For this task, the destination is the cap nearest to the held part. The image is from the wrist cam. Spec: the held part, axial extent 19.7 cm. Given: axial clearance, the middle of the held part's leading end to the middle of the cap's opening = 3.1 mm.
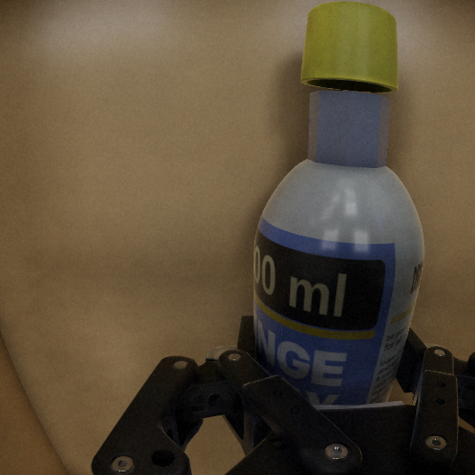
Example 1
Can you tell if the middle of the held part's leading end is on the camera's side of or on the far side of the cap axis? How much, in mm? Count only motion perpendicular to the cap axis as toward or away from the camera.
Unclear from this view: probably between 8.0 mm to the camera's side and 5.0 mm to the far side. I'd look again from closer, or from another side.
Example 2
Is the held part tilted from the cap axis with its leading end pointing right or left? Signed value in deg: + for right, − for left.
-1
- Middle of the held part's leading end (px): (350, 95)
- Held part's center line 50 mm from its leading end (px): (341, 229)
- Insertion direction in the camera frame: [0.03, -0.90, -0.44]
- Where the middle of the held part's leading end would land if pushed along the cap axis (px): (350, 86)
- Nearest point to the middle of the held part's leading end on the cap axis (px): (348, 94)
